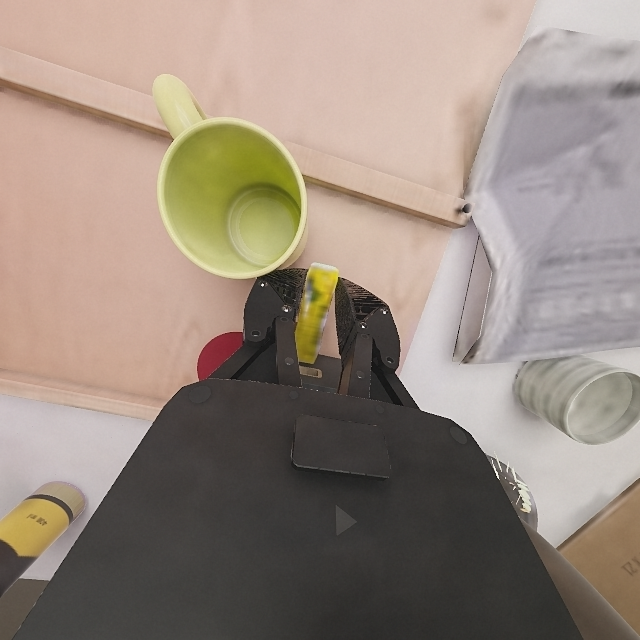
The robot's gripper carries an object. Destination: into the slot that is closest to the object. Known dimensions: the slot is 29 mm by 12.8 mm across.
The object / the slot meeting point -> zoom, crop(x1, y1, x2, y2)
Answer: crop(240, 260, 390, 410)
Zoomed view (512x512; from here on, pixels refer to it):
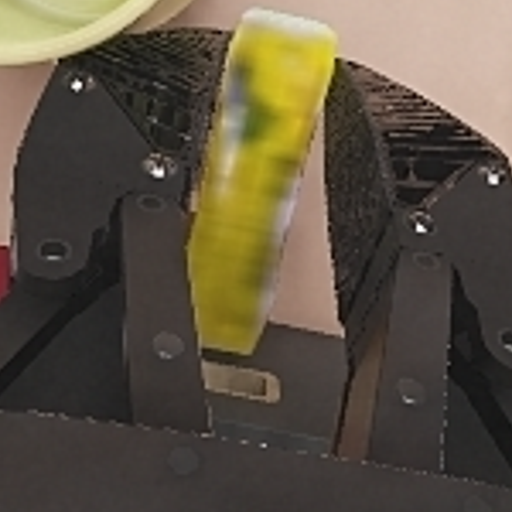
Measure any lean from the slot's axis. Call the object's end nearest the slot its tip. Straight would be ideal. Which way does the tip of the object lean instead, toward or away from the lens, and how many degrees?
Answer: Away from the lens, 15°
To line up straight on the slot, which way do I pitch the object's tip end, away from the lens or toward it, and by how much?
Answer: Toward the lens, 15°
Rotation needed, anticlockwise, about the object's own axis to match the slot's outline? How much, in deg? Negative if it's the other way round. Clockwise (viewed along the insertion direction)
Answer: -1
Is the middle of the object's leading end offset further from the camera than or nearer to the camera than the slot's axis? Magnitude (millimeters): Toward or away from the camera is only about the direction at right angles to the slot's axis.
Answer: 14.0 mm further
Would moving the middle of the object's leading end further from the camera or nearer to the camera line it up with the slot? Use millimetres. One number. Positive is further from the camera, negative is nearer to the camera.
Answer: -14.0
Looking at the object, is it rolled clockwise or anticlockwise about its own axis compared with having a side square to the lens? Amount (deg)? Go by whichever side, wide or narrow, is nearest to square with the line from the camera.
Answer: 4° anticlockwise
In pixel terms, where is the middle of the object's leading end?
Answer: [213, 341]
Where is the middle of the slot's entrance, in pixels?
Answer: [212, 375]
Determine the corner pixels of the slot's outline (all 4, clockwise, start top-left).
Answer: [159, 354], [265, 375], [267, 398], [154, 376]
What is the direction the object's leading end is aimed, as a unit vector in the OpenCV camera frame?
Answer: [-0.22, 0.85, 0.47]
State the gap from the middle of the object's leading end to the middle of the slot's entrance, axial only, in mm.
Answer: 3.4
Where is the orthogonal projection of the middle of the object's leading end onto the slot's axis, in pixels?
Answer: [215, 364]
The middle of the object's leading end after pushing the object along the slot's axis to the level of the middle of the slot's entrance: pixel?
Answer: [211, 352]
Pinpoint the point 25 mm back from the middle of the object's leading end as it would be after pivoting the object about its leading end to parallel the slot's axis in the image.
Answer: [233, 257]
